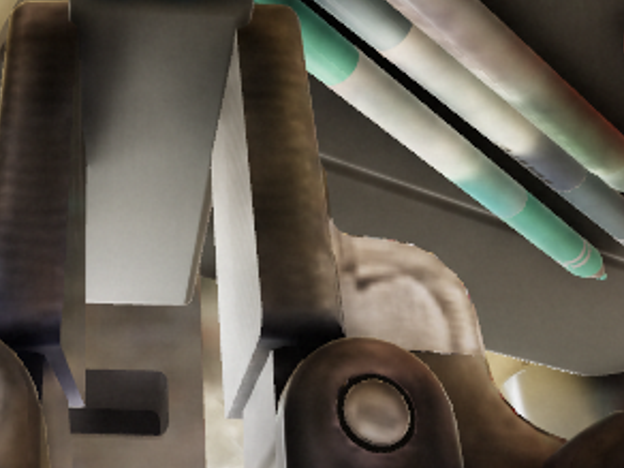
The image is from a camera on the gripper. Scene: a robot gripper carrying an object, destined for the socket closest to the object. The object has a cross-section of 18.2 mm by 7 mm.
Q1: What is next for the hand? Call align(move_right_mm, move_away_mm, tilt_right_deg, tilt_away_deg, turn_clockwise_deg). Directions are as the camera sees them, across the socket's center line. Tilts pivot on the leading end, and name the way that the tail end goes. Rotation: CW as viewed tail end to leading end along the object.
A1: align(-3.8, -7.6, 0, -5, 0)
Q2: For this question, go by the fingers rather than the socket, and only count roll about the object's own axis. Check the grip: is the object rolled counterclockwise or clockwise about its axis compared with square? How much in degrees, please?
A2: 0°
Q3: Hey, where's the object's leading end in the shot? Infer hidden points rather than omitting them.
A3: [133, 288]
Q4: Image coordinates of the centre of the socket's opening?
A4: [105, 401]
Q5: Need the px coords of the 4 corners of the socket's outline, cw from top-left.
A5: [44, 367], [168, 371], [168, 436], [40, 432]
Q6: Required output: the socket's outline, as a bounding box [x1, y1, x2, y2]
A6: [40, 367, 168, 436]
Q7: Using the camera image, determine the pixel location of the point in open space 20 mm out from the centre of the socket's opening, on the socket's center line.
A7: [106, 362]
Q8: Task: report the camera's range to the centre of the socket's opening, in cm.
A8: 15.7 cm
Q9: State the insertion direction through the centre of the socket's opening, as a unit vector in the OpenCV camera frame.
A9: [-0.02, 0.53, 0.85]
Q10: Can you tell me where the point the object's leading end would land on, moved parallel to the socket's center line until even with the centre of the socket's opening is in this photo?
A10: [127, 363]
